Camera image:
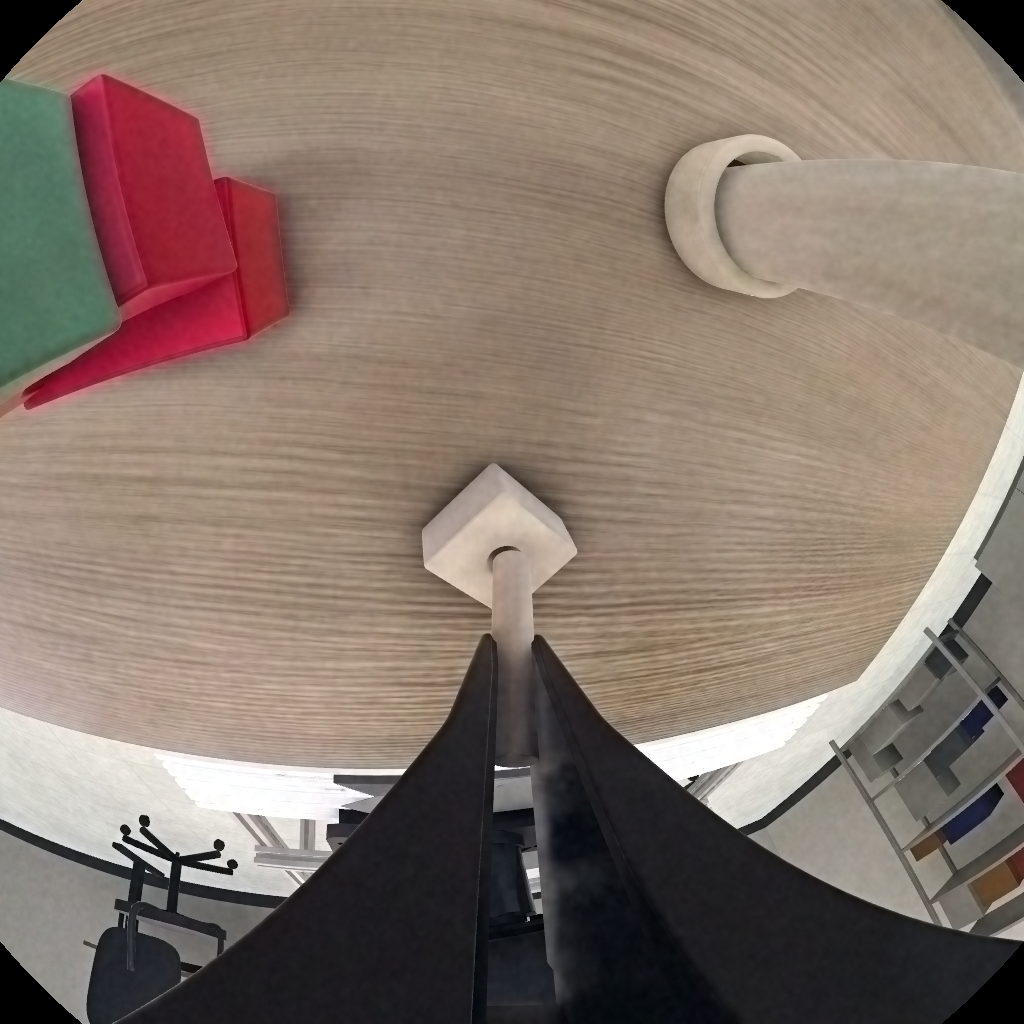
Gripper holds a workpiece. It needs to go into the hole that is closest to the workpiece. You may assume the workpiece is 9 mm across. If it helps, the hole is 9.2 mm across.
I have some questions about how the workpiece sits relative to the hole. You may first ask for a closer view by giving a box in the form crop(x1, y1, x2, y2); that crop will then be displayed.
crop(370, 490, 610, 730)
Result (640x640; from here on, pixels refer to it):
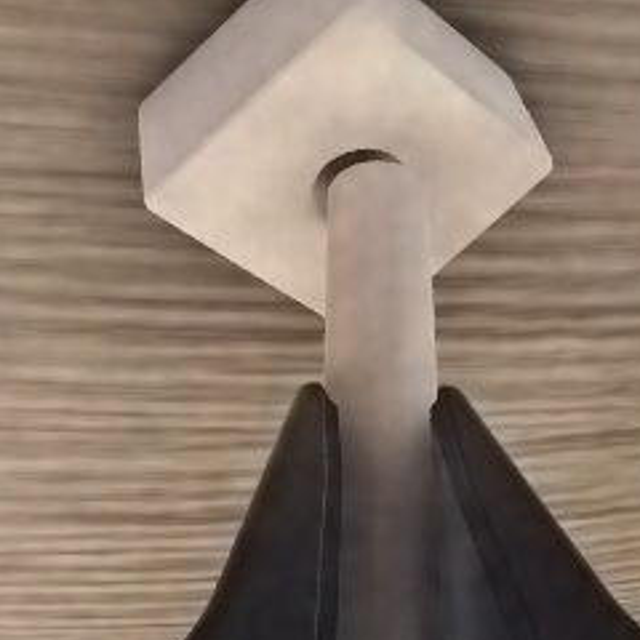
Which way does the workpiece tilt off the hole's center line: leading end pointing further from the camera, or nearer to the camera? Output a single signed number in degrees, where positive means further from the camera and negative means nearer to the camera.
-8
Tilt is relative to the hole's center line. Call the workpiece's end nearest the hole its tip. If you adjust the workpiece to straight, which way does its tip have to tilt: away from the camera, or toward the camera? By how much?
Away from the camera, 8 degrees
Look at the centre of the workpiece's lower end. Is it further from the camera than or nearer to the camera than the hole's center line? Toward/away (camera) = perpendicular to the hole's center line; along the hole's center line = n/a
Nearer
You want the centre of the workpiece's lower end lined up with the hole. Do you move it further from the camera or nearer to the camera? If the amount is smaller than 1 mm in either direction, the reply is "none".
Further
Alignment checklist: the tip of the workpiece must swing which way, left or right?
left
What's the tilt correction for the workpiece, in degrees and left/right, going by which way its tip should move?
13° left
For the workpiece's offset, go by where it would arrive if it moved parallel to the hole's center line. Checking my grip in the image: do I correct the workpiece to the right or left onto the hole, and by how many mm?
Left, 1.4 mm
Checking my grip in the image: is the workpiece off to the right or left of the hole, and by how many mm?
Right, 1.4 mm
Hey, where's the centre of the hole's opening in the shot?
(361,192)
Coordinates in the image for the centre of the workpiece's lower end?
(377,191)
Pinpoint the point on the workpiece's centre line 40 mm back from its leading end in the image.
(384,611)
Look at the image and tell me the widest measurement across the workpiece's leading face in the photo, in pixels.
100 px
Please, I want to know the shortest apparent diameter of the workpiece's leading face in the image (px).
65 px
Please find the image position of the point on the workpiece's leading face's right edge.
(426,185)
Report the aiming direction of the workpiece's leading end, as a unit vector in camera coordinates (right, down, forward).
[-0.01, -0.68, 0.73]
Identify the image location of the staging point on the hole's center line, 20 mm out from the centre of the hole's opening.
(406,338)
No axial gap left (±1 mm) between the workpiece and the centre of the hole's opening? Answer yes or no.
No
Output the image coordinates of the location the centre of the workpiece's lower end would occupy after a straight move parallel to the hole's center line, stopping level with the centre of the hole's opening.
(366,155)
